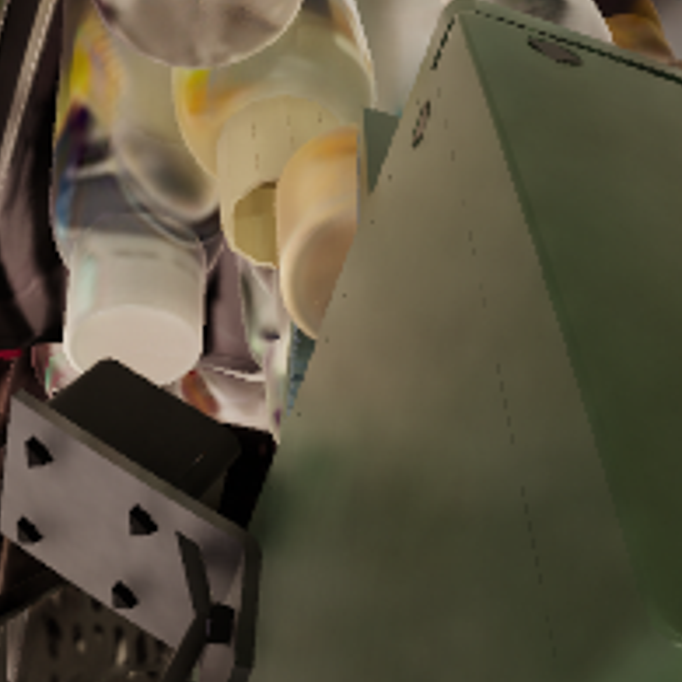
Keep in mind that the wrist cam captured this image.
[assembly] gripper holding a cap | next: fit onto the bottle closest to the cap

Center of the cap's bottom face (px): [362, 199]
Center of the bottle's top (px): [292, 223]
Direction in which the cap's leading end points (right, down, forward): [-0.13, -0.51, 0.85]
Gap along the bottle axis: 8.4 mm
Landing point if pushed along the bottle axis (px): [356, 174]

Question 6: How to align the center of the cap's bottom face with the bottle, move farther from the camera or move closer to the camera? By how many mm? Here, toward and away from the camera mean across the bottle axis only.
12.1 mm farther

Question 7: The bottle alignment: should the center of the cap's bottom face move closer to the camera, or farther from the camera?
Farther

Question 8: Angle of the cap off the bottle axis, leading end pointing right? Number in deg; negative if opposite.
1.1

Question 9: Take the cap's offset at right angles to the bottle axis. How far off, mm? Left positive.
-17.2 mm

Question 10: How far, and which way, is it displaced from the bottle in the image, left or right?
17.2 mm right

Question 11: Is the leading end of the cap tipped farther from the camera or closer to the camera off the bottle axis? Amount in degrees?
14.6 degrees farther

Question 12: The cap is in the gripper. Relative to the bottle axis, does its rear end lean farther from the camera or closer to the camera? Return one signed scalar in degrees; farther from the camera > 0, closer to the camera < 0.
-14.6
